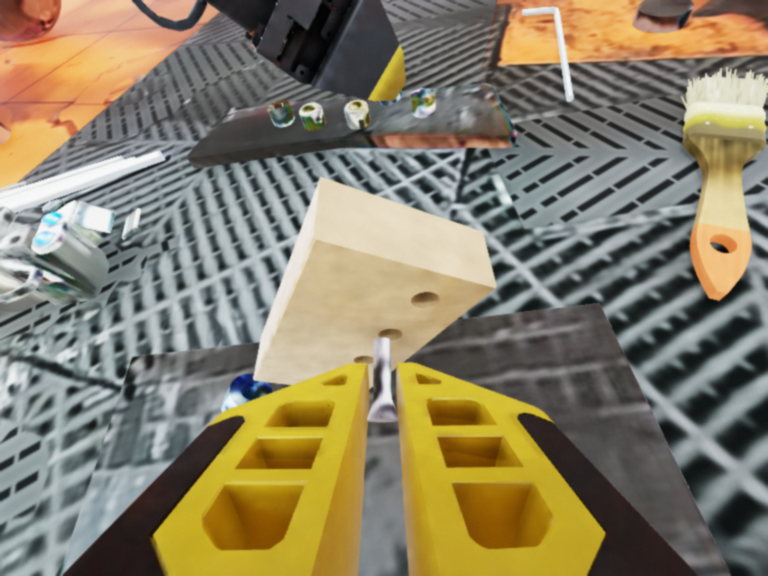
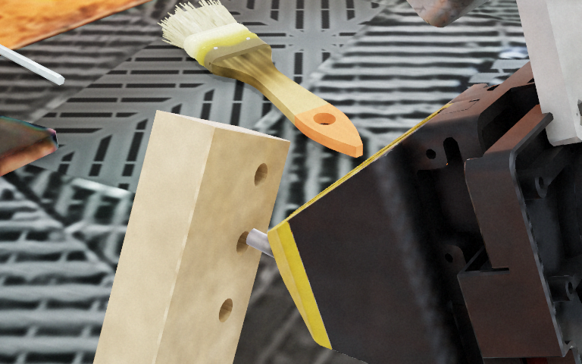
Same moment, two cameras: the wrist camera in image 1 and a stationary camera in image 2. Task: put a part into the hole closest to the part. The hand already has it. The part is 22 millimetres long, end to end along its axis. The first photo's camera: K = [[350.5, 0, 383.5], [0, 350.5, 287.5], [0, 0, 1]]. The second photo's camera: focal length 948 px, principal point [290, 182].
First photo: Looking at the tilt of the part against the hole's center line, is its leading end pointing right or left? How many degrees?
right, 1°
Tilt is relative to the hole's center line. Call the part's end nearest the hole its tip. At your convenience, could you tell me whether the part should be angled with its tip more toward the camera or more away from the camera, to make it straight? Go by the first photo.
Away
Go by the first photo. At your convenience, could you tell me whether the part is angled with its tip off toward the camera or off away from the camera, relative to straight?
Toward
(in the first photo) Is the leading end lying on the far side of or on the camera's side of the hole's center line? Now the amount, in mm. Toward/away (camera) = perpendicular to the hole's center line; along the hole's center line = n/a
camera's side, 5.2 mm
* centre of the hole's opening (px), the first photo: [390, 334]
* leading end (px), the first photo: [381, 340]
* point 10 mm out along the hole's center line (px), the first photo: [391, 365]
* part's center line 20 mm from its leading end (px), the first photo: [382, 412]
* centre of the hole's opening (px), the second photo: [243, 243]
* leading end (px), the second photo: [250, 236]
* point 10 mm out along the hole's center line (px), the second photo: [271, 252]
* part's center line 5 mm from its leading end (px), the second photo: [264, 243]
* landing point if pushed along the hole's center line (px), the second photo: [238, 232]
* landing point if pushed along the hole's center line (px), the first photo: [381, 327]
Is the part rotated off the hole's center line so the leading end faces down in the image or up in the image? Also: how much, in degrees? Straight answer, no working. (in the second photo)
up, 7°
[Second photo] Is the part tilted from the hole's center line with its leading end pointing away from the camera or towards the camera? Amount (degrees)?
towards, 4°
